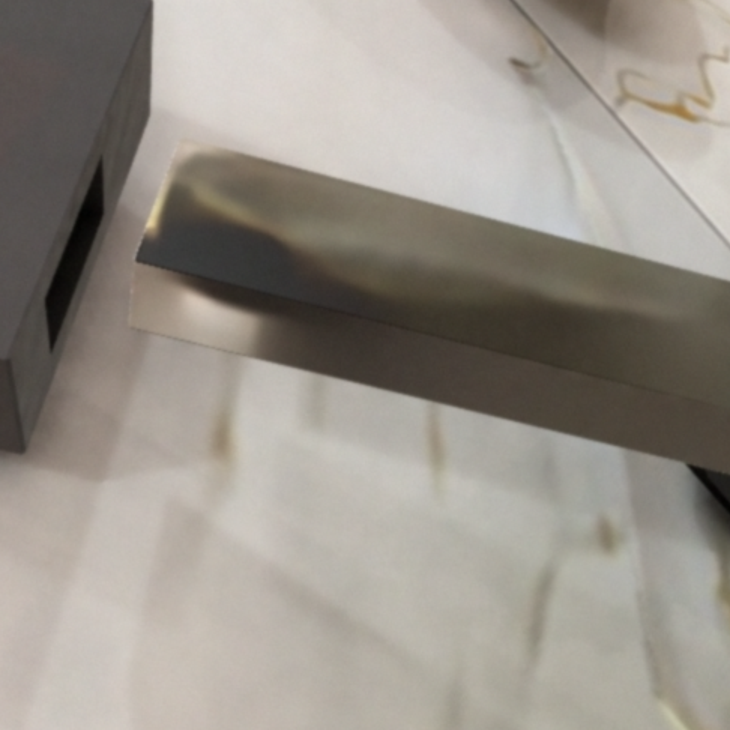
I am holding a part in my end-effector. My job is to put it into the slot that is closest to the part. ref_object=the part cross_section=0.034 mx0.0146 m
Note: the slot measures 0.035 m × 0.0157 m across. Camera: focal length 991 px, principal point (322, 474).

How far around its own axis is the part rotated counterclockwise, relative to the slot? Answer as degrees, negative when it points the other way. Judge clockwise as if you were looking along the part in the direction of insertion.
-9
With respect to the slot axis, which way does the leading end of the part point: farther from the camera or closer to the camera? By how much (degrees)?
1° closer
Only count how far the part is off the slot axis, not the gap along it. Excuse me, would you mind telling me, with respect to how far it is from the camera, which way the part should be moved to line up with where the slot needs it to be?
Farther from the camera
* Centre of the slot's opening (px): (76, 252)
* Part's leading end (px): (154, 229)
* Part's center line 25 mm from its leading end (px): (298, 265)
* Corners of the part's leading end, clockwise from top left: (179, 136), (171, 204), (127, 328), (132, 259)
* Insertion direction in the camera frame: [-0.97, -0.22, -0.07]
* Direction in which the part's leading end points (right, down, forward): [-0.97, -0.23, -0.09]
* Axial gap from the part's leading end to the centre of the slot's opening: 14.0 mm
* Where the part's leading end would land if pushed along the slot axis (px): (72, 209)
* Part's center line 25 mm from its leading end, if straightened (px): (298, 264)
